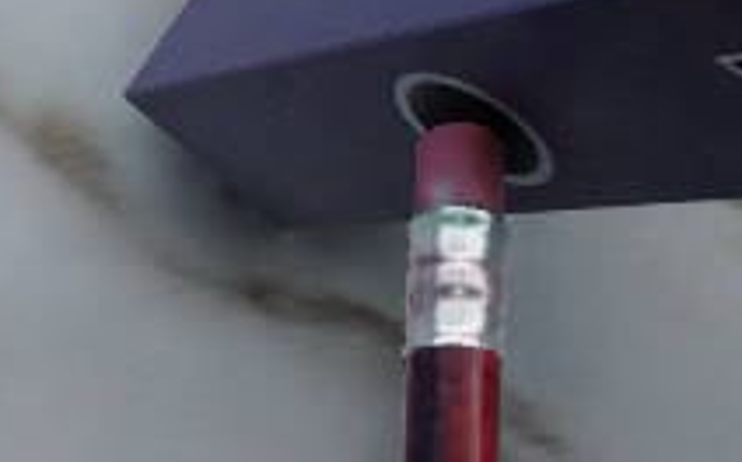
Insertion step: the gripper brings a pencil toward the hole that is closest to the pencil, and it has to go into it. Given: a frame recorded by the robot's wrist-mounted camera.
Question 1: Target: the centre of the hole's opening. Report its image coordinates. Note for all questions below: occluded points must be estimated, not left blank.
(472, 130)

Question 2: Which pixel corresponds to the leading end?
(461, 138)

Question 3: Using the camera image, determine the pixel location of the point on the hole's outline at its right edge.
(537, 169)

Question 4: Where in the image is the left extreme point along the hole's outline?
(408, 90)

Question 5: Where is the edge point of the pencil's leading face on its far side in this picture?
(452, 156)

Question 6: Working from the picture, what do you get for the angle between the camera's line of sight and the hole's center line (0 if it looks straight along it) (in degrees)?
66

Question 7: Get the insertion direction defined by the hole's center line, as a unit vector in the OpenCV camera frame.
[0.48, -0.79, 0.38]

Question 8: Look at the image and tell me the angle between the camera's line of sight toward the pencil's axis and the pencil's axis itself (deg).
64

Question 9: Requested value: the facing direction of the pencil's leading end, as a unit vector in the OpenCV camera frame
[0.03, -0.91, 0.42]

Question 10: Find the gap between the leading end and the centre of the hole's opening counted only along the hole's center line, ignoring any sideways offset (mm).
2.1

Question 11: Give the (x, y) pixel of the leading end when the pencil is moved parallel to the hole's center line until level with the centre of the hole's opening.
(473, 118)

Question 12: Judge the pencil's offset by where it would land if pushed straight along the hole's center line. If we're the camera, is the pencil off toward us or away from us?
toward us

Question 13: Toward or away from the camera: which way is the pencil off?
Toward the camera

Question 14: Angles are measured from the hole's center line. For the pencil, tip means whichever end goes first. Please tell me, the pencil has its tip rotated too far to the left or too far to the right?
Too far to the left.

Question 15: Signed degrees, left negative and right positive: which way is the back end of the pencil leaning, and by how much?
+26°

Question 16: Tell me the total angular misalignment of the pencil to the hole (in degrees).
27
